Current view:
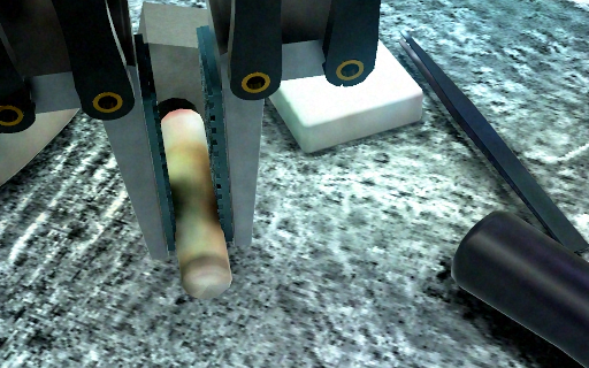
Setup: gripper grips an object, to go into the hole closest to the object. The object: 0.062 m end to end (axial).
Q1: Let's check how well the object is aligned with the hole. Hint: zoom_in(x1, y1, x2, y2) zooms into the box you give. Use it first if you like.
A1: zoom_in(90, 70, 270, 250)
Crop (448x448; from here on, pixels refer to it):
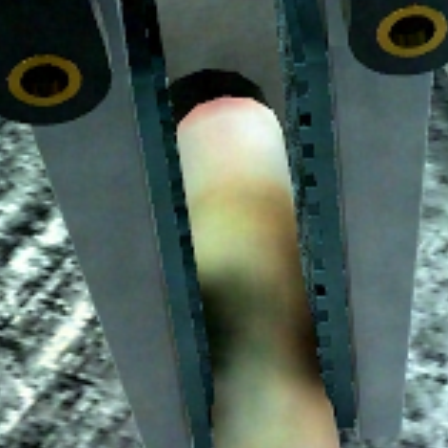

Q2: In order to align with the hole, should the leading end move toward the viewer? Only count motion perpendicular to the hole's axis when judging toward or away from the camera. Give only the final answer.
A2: no

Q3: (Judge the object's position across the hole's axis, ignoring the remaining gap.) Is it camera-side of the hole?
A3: Yes.
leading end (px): (227, 130)
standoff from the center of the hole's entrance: 0.004 m
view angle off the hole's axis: 37°

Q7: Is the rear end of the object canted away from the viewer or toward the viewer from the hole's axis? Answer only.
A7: away

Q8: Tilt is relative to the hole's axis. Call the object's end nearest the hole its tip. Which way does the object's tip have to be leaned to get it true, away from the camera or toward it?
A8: Away
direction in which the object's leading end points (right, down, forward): [-0.19, -0.71, 0.68]
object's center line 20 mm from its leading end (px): (246, 248)
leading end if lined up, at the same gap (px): (214, 137)
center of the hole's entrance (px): (211, 116)
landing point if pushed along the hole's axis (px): (224, 109)
